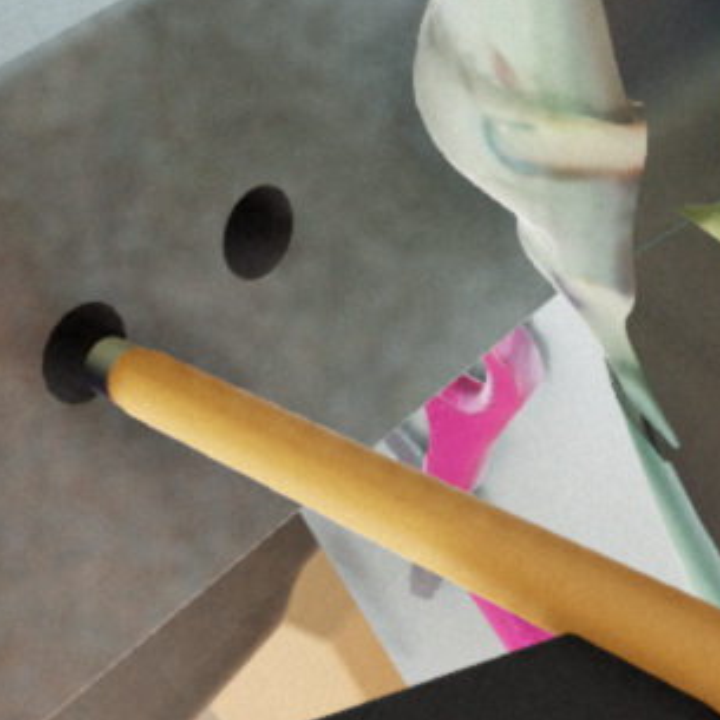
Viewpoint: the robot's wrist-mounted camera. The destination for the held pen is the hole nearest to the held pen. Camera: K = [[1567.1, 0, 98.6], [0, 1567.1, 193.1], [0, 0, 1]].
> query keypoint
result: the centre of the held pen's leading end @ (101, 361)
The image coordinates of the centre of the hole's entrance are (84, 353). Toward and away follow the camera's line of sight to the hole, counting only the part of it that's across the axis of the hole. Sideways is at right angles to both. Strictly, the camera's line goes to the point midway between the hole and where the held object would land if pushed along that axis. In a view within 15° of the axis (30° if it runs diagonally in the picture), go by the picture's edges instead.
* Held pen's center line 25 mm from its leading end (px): (250, 434)
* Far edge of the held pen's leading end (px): (121, 371)
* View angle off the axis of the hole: 44°
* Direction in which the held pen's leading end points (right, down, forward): [-0.59, -0.21, 0.78]
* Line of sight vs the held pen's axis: 41°
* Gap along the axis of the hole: 0.6 mm
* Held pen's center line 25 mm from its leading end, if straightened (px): (259, 439)
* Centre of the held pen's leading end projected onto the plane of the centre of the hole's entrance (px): (97, 360)
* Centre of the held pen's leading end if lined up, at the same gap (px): (88, 355)
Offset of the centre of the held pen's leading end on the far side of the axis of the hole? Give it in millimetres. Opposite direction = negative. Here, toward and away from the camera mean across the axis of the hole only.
2.3
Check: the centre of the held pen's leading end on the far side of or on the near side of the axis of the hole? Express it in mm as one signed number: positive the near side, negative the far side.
-2.3
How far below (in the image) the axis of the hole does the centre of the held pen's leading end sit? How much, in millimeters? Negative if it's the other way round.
0.0
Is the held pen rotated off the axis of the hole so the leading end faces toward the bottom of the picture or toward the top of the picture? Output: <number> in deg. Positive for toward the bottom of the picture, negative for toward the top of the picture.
0
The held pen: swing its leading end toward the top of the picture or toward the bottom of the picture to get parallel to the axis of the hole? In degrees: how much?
0°
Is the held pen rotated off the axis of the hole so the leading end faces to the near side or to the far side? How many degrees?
4° to the far side
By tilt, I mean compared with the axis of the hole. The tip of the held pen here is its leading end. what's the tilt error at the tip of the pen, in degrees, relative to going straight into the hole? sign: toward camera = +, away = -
-4°
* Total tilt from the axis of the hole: 4°
